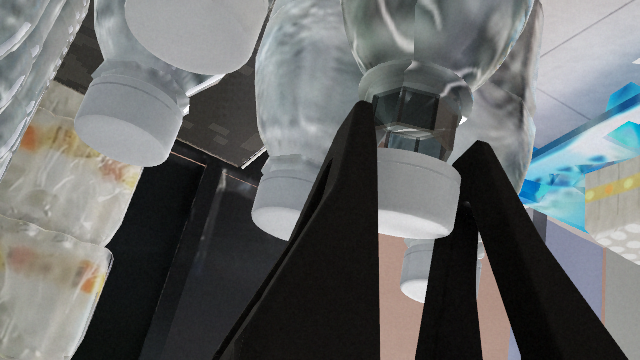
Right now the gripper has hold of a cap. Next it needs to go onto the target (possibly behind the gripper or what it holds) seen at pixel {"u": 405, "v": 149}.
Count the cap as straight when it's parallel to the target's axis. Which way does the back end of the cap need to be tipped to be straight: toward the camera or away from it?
The back end needs to be tipped toward the camera.
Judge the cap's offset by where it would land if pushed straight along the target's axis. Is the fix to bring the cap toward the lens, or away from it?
Away from the lens, 1.6 mm.
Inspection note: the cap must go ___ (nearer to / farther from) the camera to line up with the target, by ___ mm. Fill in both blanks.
Farther from, 1.6 mm
